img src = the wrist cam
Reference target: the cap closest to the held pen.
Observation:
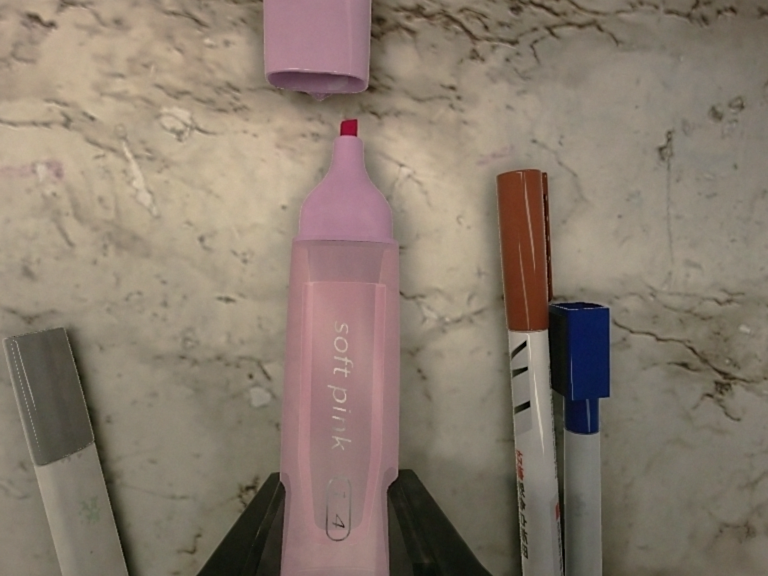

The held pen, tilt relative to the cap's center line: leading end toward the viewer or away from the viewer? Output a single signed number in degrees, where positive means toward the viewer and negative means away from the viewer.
-12

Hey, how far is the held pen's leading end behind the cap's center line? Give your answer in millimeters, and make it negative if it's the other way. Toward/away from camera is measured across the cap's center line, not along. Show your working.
Leading end at (349, 118), cap at (317, 82)
Gap along the axis ≈ 7.2 mm
Pushed straight in, it lands at (349, 87)
Its miss has a component of 2.5 px away from the viewer
Scale that way ≈ 1.37 px/mm
Offset = 2.5 / 1.37 = 1.8 mm
=> 1.8

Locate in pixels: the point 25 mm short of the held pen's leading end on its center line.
(346, 219)

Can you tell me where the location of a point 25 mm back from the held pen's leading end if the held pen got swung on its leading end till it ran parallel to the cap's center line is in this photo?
(347, 222)
